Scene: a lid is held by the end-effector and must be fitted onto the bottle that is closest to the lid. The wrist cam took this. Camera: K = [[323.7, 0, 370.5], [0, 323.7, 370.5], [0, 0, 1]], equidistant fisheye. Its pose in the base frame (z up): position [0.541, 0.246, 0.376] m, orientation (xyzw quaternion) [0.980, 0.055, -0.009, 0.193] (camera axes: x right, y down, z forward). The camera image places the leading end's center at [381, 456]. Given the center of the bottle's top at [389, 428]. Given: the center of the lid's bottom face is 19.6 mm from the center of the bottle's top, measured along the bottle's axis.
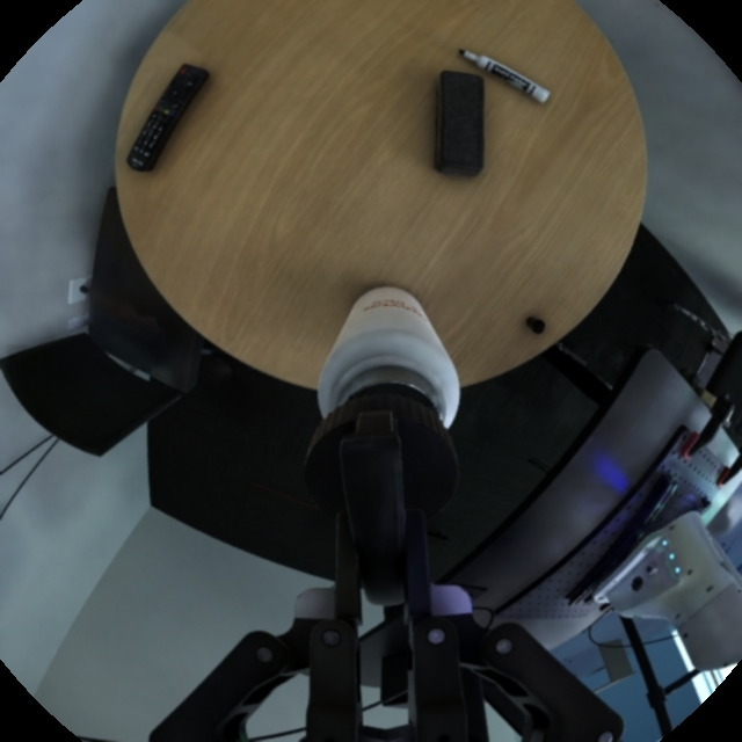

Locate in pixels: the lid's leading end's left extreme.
[311, 456]
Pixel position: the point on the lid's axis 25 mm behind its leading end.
[381, 491]
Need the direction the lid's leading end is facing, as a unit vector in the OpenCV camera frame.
[0.03, -0.36, 0.93]
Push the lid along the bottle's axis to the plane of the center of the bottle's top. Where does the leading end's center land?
[382, 434]
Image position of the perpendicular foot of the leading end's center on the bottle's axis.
[389, 450]
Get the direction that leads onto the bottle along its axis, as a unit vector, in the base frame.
[0.00, 0.00, -1.00]
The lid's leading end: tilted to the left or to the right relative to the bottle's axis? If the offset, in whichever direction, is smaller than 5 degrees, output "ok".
ok
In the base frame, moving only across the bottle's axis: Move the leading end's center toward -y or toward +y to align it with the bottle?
+y
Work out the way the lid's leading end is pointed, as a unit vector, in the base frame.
[-0.01, -0.02, -1.00]
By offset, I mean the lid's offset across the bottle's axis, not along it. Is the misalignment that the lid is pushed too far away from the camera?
Yes
